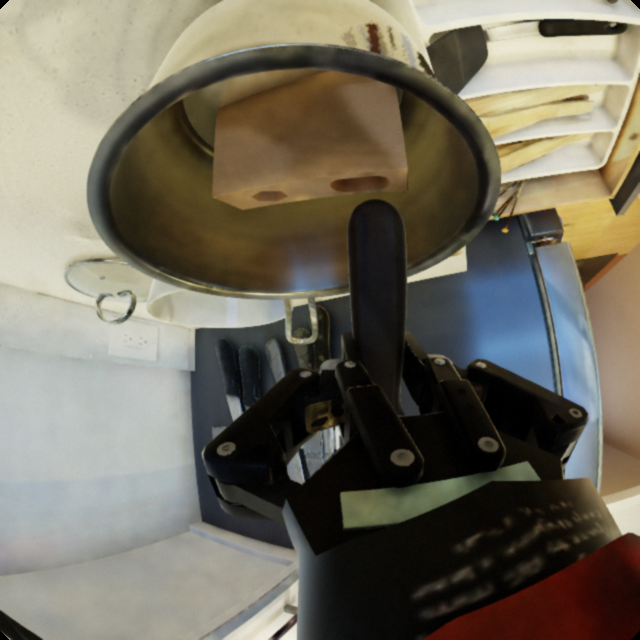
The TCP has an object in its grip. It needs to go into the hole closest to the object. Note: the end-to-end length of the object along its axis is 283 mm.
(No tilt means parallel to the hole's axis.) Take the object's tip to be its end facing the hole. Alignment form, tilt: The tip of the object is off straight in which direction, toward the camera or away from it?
The tip is off straight by 4.1° toward the camera.
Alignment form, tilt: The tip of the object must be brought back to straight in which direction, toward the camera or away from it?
The tip must be brought back 4.1° away from the camera.
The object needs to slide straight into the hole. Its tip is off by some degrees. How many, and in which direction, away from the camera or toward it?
4.1 degrees, toward the camera.
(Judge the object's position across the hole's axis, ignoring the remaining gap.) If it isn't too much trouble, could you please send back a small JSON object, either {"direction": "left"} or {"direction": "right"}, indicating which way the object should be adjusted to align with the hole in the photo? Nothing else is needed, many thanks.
{"direction": "left"}
